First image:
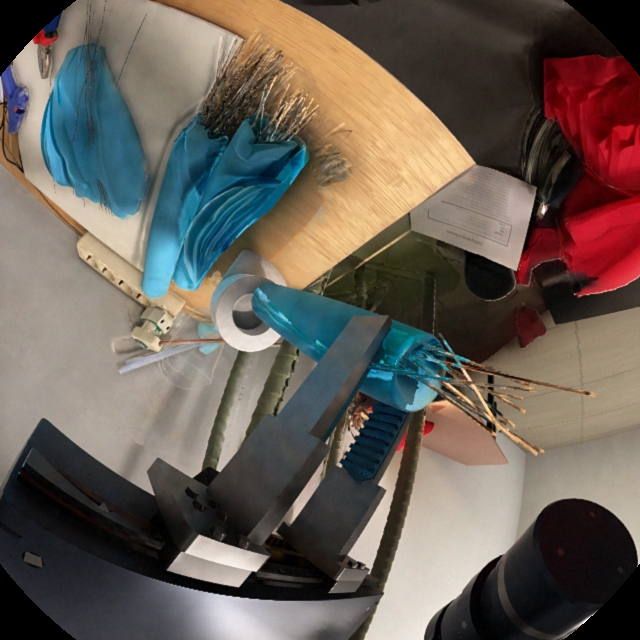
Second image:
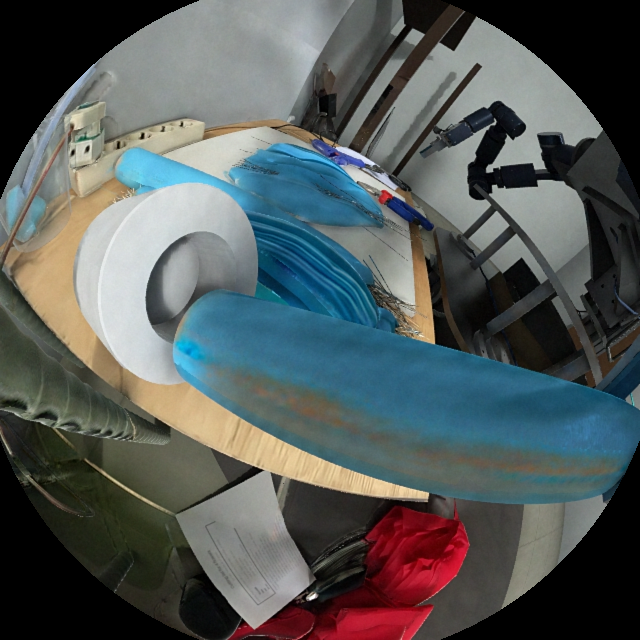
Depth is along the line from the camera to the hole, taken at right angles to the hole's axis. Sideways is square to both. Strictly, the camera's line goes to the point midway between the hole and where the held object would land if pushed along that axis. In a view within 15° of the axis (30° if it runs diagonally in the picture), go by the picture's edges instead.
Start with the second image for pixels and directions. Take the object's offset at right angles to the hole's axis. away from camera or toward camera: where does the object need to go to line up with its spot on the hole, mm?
toward camera, 12.6 mm
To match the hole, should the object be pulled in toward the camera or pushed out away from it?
Pulled in
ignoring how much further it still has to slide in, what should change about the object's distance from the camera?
make it closer
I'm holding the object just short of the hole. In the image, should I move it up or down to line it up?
up
